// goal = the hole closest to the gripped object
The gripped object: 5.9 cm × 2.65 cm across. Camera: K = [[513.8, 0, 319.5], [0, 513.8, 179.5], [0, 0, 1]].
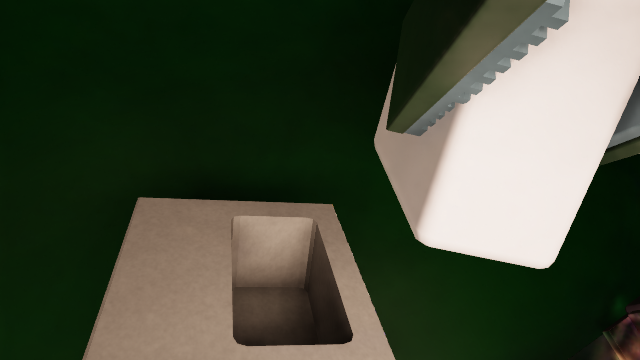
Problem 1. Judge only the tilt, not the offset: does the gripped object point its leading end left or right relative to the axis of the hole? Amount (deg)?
6 deg left
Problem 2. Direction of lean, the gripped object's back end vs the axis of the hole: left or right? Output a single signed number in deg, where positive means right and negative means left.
6
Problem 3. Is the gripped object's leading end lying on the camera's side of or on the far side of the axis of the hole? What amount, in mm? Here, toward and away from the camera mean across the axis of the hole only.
10.0 mm to the camera's side
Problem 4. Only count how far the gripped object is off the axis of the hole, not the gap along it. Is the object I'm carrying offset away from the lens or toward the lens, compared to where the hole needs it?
It's offset toward the lens.
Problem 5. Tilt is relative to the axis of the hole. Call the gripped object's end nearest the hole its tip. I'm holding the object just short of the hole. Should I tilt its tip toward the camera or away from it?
Away from the camera.
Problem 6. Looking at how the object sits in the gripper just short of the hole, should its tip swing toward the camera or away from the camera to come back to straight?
Its tip should swing 4° away from the camera.
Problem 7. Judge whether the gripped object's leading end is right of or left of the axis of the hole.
right
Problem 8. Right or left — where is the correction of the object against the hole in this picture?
Left
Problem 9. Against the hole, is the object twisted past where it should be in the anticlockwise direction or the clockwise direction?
clockwise
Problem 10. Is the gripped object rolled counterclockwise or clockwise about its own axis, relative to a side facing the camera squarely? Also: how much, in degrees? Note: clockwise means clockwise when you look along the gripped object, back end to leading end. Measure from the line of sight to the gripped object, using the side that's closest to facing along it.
21 deg counterclockwise
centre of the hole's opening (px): x=282, y=268
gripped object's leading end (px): x=441, y=198
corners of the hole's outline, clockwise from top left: x=230, y=215, x=315, y=217, x=356, y=344, x=233, y=346
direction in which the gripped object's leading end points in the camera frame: [-0.24, 0.91, 0.34]
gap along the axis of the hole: 33.2 mm
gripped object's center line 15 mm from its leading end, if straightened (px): x=456, y=136
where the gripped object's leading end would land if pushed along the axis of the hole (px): x=413, y=315
